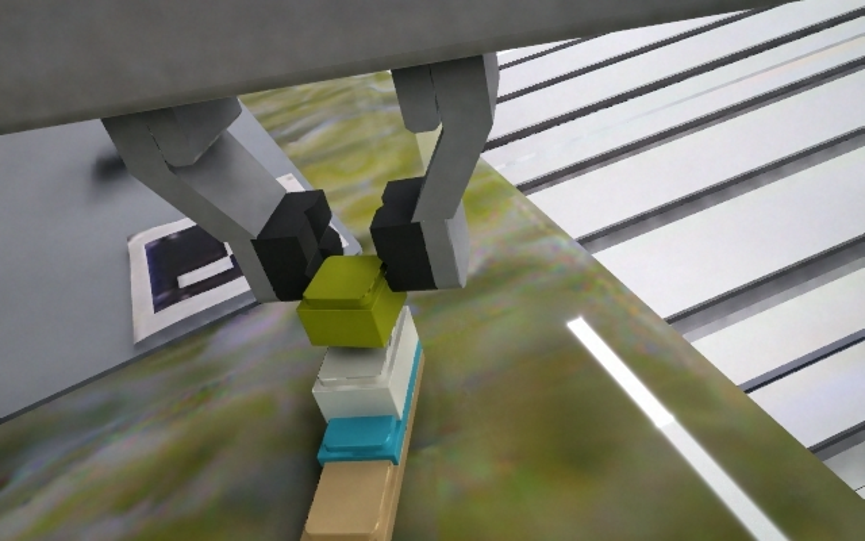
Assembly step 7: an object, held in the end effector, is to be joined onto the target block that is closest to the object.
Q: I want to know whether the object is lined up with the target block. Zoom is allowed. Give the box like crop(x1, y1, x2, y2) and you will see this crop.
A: crop(290, 230, 470, 410)
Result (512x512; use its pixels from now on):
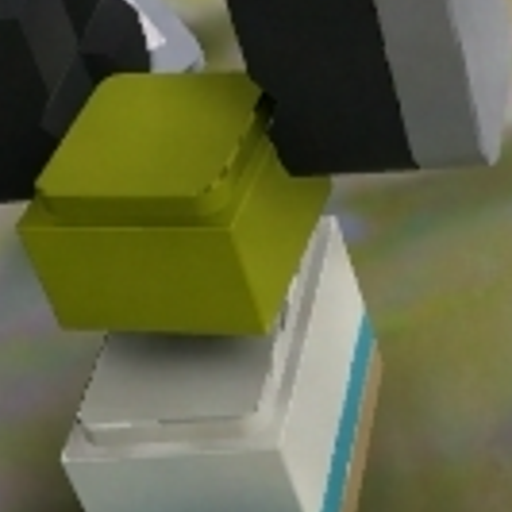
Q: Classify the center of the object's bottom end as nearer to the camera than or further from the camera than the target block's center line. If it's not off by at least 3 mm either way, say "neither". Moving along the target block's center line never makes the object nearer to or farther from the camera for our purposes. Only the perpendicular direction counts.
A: neither
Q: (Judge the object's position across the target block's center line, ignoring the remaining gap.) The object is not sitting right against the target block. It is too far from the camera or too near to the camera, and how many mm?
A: Too far from the camera, by 1.8 mm.
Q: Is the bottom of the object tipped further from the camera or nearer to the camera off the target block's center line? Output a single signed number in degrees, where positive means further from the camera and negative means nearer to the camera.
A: 0.7
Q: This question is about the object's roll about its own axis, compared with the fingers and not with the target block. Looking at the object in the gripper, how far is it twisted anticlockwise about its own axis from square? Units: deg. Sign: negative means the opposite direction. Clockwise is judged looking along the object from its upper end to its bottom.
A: -6.8
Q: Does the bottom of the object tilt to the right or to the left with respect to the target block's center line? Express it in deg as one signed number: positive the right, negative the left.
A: -0.5
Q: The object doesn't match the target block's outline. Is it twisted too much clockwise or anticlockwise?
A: clockwise
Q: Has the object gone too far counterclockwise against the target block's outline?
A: No
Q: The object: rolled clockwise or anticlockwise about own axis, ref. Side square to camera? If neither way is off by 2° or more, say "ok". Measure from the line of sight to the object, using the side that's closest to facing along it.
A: clockwise
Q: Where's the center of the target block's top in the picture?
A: (198, 311)
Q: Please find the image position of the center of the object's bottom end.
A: (201, 255)
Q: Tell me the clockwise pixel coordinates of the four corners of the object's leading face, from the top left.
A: (142, 185), (334, 185), (268, 337), (60, 330)
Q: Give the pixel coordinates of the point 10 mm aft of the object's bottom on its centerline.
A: (161, 146)
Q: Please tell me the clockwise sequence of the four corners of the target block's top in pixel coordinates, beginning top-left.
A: (145, 221), (314, 205), (260, 416), (67, 429)
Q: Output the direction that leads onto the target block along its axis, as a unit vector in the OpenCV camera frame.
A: [0.22, 0.80, 0.57]
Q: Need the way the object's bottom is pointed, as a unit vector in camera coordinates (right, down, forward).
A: [0.21, 0.79, 0.57]
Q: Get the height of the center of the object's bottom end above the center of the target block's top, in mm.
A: 3.1
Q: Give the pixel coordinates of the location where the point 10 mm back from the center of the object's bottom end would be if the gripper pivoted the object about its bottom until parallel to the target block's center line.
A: (159, 146)
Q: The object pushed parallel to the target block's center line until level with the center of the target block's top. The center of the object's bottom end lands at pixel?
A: (213, 288)
